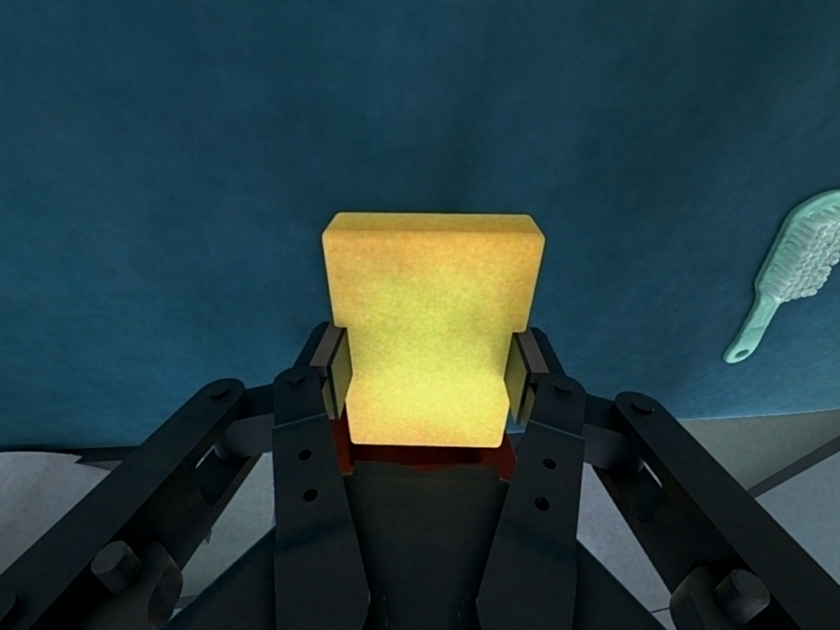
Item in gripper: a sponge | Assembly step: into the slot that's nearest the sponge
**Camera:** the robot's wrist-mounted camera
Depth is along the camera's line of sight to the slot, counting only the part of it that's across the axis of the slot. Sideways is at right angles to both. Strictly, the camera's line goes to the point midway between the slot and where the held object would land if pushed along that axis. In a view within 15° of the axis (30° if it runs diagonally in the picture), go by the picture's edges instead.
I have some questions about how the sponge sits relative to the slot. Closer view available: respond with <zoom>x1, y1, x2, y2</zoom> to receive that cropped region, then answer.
<zoom>260, 160, 670, 570</zoom>
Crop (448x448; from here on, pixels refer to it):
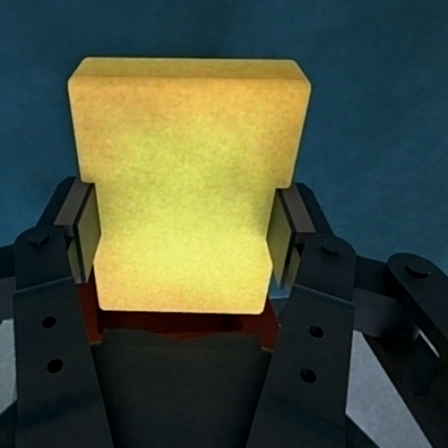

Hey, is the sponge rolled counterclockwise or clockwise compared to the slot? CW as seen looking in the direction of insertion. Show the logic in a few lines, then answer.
Across its leading end, its midline runs from (104, 291) to (259, 295)
Matched to the slot, that would run from (102, 306) to (254, 281)
So it's rolled about 13° clockwise
So: Clockwise

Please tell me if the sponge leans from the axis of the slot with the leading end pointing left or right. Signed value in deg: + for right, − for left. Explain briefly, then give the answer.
Leading end at (181, 293)
50 mm back along its center line: (181, 203)
If it were straight, that would be at (223, 217)
The difference has a component of 43.5 px left
At about 2.83 px/mm, that's 43.5 / 2.83 = 15.4 mm
Its tail end leans asin(15.4 / 50) = 18° that way, so its leading end points right
So: 18

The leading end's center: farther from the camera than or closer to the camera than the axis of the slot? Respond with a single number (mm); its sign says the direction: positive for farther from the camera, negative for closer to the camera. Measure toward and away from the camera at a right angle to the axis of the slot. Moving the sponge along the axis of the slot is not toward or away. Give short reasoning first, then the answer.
Leading end at (181, 293), slot at (171, 310)
Gap along the axis ≈ 16.0 mm
Pushed straight in, it lands at (170, 312)
Its miss has a component of 2.4 px closer to the camera
Scale that way ≈ 1.91 px/mm
Offset = 2.4 / 1.91 = 1.3 mm
So: -1.3

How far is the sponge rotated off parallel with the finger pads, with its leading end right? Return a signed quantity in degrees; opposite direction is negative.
1
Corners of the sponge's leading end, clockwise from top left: (108, 273), (255, 276), (262, 315), (99, 311)
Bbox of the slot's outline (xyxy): [96, 289, 244, 335]
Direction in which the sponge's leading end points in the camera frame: [0.01, 0.83, 0.56]
